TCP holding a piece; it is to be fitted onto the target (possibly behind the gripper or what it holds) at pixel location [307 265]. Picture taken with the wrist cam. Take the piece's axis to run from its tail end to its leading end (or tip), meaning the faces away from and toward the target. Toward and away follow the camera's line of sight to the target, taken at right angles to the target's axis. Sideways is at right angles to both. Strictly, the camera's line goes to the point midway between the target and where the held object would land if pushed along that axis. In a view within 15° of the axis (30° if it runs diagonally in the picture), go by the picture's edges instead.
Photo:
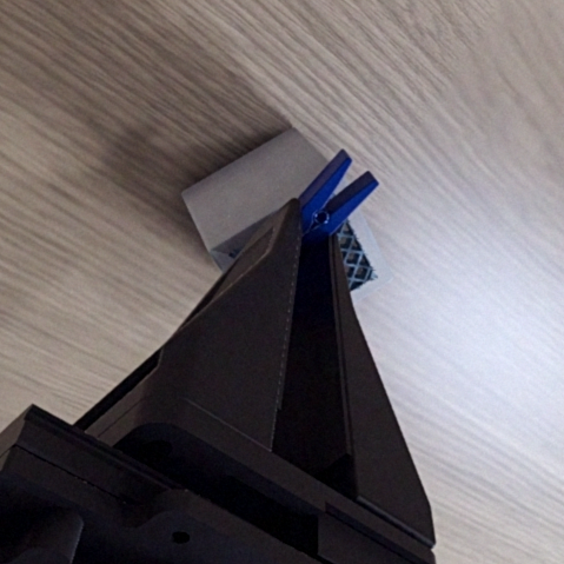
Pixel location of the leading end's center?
(297, 226)
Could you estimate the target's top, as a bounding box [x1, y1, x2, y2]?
[206, 169, 395, 354]
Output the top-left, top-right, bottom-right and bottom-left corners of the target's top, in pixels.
(206, 250), (341, 169), (395, 278), (276, 354)
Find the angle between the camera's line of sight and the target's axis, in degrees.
34.0 degrees
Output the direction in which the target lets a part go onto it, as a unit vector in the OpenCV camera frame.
[-0.40, -0.41, 0.82]
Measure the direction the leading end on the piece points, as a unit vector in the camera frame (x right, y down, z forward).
[-0.24, -0.37, 0.90]
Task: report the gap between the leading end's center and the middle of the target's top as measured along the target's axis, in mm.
4 mm
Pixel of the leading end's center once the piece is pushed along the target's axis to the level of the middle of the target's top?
(292, 219)
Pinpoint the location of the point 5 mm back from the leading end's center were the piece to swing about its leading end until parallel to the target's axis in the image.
(304, 234)
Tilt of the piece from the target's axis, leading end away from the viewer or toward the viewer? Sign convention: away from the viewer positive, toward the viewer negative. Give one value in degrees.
8.0
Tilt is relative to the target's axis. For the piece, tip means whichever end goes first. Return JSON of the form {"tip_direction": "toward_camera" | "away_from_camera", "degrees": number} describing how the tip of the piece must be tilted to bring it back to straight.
{"tip_direction": "toward_camera", "degrees": 8.0}
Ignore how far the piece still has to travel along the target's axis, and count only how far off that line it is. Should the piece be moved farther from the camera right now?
Yes
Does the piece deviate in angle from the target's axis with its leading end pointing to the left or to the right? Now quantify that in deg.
Right, 6.8 degrees
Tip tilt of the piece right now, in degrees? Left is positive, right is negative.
-6.8°
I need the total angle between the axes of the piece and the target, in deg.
10.5 degrees
